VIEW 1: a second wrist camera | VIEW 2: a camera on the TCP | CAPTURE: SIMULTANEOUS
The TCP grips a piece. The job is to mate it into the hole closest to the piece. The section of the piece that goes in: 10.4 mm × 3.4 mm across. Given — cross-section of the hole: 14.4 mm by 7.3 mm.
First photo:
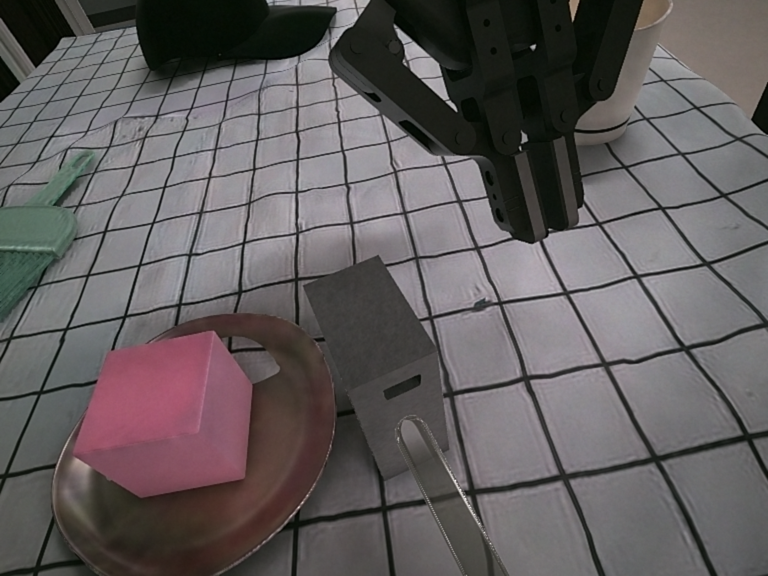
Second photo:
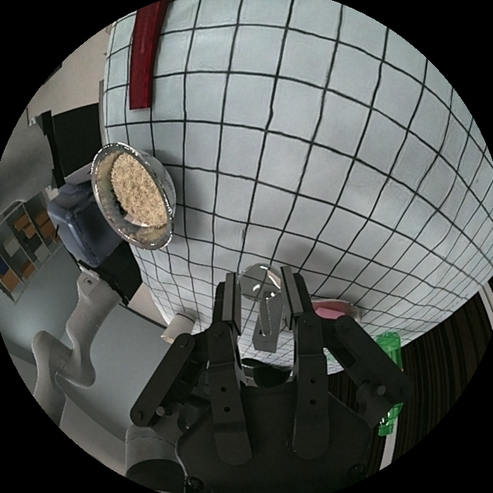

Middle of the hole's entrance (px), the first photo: (402, 387)
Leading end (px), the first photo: (404, 419)
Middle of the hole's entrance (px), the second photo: (264, 332)
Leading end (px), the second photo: (267, 335)
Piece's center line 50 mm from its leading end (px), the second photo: (264, 317)
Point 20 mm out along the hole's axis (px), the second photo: (264, 326)
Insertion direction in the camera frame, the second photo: [0.11, 0.75, 0.65]
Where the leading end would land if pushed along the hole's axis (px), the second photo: (267, 339)
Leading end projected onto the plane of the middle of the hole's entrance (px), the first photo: (385, 380)
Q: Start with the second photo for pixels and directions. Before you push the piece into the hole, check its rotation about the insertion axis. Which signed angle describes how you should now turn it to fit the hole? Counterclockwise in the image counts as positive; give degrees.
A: -19°
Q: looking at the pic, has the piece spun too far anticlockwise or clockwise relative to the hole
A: anticlockwise
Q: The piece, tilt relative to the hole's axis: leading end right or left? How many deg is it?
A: Right, 1°
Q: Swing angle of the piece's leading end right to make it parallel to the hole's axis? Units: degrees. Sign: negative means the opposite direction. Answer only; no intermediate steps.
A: -1
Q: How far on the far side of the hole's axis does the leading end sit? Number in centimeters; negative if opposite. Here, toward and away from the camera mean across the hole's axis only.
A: -0.96
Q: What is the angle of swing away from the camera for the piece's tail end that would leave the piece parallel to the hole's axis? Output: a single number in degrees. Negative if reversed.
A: 1
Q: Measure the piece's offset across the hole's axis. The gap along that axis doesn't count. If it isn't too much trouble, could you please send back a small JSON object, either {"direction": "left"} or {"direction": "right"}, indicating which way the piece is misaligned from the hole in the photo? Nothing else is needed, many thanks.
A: {"direction": "right"}
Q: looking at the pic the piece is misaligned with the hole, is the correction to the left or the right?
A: to the left
